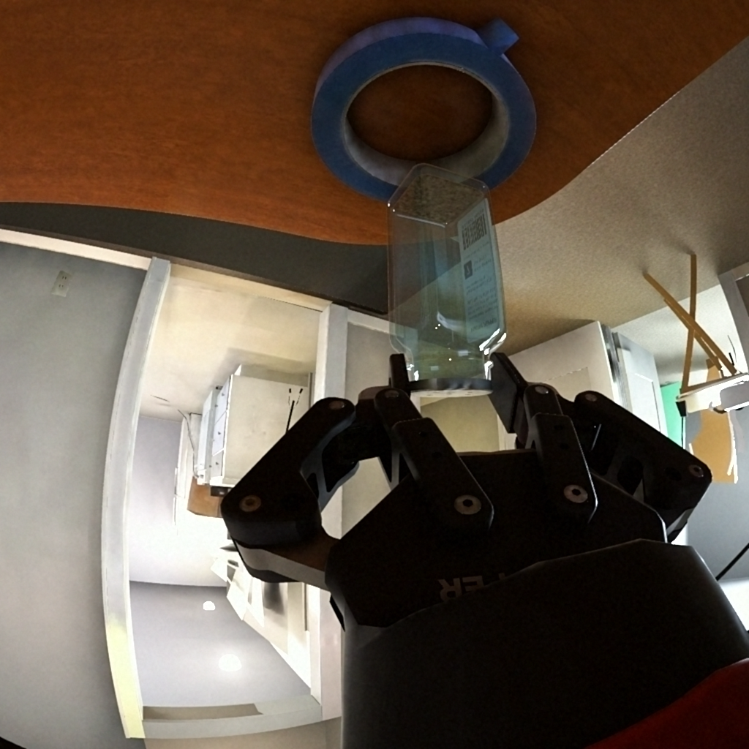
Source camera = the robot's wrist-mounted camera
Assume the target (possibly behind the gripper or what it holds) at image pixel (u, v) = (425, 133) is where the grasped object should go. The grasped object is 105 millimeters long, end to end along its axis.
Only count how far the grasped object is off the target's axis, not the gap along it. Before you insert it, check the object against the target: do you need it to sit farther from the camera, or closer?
Closer
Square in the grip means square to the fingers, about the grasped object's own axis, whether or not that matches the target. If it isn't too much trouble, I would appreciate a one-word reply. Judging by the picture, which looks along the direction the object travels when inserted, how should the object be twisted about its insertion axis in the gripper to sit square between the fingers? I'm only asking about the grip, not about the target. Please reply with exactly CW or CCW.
CCW
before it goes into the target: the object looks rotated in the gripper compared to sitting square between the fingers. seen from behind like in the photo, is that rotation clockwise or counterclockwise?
clockwise
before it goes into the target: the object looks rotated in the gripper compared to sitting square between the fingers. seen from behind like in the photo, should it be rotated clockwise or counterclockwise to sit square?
counterclockwise
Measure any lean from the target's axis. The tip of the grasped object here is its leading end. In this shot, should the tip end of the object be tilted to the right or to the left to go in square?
It should be tilted to the left.
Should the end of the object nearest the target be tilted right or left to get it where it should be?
left
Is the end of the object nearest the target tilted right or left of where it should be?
right
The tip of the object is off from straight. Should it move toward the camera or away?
away
